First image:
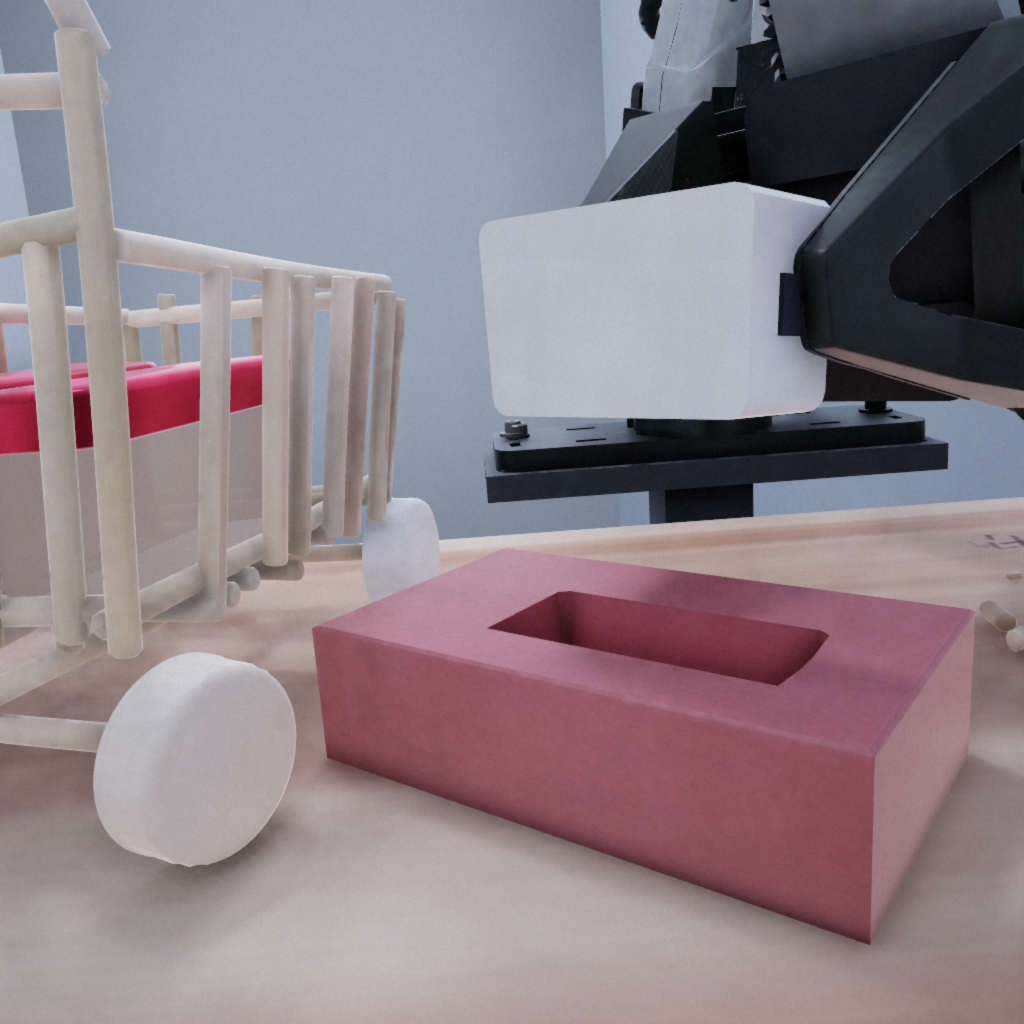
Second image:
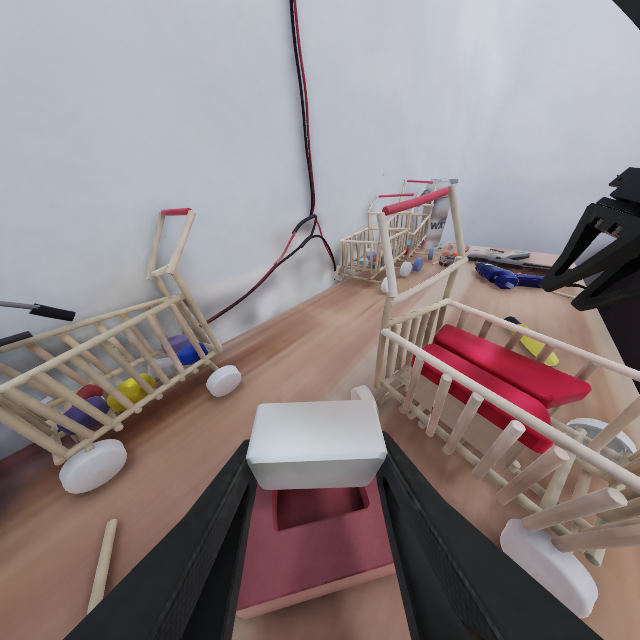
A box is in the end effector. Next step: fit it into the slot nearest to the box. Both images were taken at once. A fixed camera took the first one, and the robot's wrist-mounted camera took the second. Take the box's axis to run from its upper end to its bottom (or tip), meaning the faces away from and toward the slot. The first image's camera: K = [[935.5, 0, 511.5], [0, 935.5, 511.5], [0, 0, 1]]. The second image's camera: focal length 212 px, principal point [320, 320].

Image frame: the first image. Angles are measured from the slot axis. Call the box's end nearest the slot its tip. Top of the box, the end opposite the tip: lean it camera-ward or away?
Camera-ward

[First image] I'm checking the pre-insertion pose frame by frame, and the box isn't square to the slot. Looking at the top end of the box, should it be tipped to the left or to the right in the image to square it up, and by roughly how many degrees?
To the left, about 3°

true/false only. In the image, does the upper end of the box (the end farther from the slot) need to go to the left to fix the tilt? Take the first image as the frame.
true

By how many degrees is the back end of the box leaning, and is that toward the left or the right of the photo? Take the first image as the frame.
3°, toward the right.
